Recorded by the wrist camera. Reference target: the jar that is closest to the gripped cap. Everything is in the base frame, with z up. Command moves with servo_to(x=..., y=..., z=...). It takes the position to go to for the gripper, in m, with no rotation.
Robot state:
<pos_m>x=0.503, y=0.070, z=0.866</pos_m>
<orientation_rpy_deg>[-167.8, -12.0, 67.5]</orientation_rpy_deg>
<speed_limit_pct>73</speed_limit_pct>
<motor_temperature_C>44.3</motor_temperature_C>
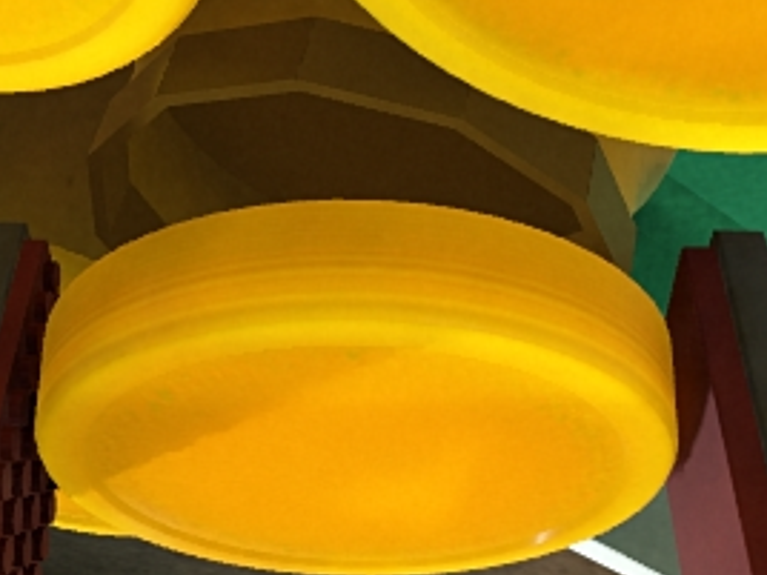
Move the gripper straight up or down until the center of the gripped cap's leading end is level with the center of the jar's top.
servo_to(x=0.503, y=0.070, z=0.858)

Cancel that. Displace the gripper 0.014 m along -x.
servo_to(x=0.489, y=0.070, z=0.866)
